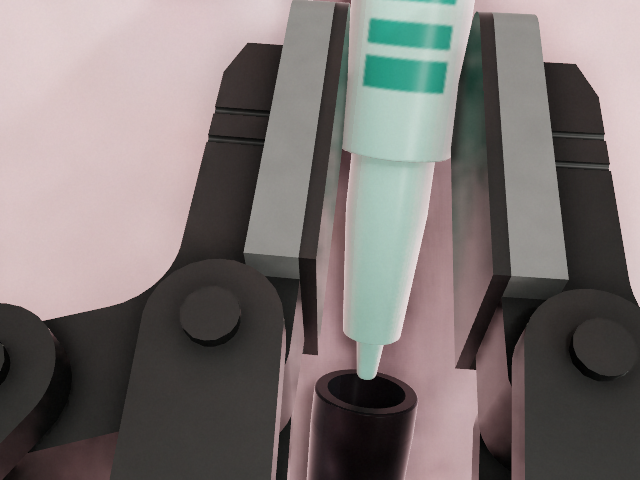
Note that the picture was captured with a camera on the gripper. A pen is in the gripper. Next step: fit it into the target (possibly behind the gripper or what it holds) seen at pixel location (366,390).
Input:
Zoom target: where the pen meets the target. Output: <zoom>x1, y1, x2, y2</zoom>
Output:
<zoom>190, 120, 490, 420</zoom>
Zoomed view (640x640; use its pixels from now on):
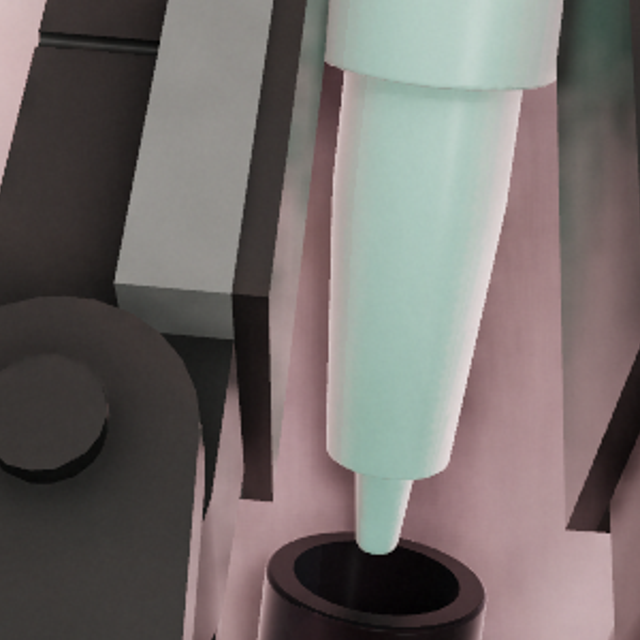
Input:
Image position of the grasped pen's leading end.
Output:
(375, 549)
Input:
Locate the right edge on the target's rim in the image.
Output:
(460, 588)
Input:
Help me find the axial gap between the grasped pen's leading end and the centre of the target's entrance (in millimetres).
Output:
1 mm
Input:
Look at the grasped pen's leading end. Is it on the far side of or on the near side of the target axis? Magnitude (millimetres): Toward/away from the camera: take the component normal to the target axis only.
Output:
Far side, 3 mm
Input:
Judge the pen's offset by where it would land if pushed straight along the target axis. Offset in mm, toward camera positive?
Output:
-3 mm
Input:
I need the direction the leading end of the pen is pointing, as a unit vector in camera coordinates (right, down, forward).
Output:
[-0.09, 0.94, 0.32]
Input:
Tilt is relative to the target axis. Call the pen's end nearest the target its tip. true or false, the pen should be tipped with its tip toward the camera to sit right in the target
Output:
true
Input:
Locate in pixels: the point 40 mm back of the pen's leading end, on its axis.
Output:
(441, 16)
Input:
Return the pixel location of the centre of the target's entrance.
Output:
(376, 576)
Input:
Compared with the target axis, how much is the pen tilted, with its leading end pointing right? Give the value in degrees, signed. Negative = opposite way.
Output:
0
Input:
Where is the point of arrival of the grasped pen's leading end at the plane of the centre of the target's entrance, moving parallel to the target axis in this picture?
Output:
(374, 558)
